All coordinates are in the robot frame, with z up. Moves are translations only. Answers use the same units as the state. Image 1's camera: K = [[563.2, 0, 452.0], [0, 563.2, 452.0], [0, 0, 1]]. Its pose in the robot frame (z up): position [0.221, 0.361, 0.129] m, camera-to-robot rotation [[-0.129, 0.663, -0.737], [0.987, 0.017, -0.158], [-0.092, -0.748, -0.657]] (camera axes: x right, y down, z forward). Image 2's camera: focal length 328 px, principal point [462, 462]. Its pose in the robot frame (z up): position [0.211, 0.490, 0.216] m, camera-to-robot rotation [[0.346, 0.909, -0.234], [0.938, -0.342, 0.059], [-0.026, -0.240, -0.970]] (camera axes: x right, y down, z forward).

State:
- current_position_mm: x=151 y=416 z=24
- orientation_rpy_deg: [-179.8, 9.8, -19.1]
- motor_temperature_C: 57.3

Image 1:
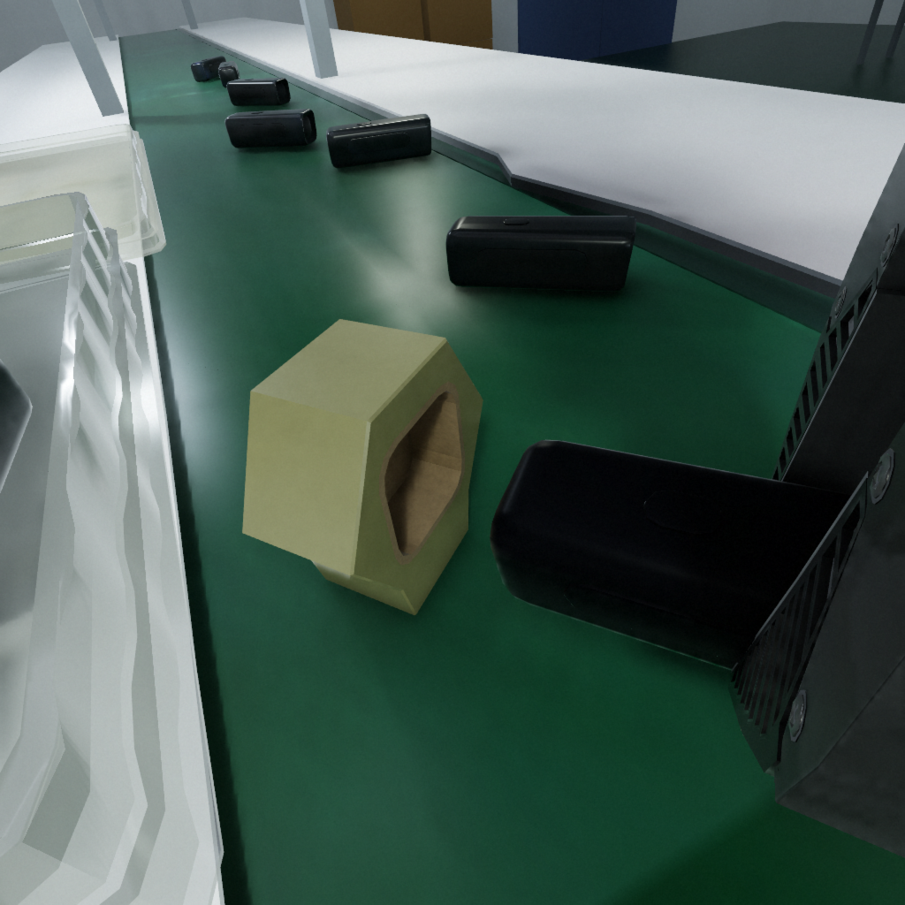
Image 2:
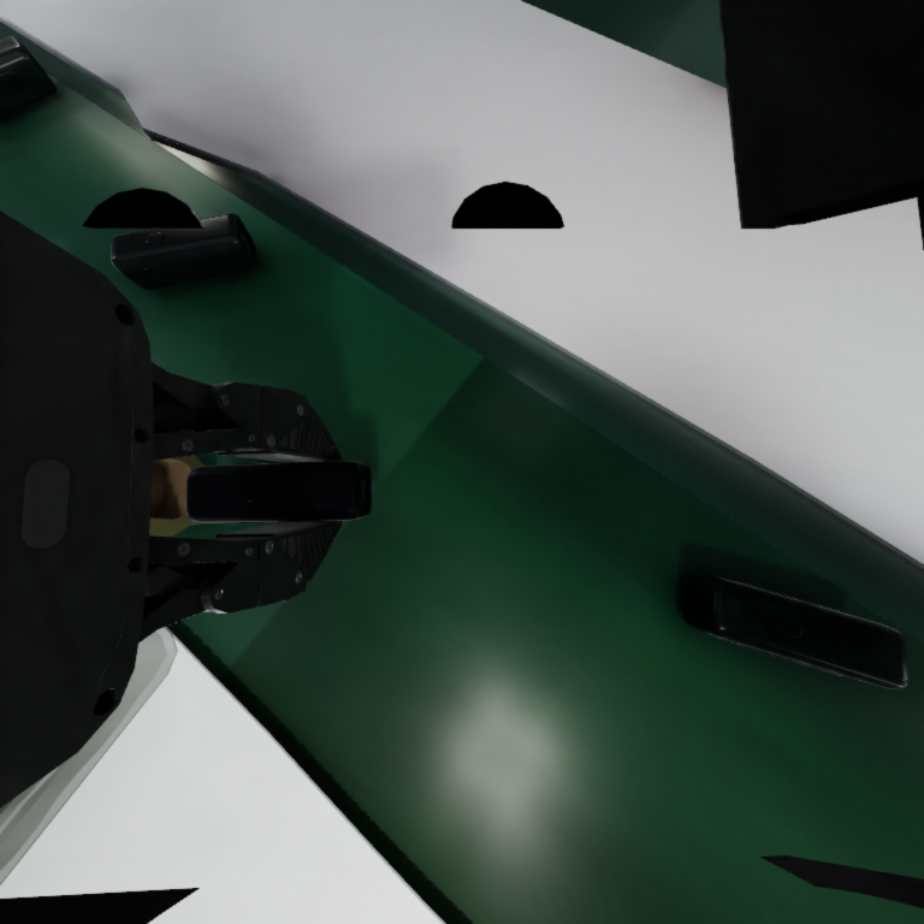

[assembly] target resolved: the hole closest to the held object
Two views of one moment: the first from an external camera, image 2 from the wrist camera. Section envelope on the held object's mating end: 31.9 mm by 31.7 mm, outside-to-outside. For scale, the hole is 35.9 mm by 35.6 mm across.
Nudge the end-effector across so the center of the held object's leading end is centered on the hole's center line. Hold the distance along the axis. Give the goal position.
x=147 y=417 z=25
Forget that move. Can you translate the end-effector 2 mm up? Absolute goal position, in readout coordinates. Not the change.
x=151 y=416 z=26
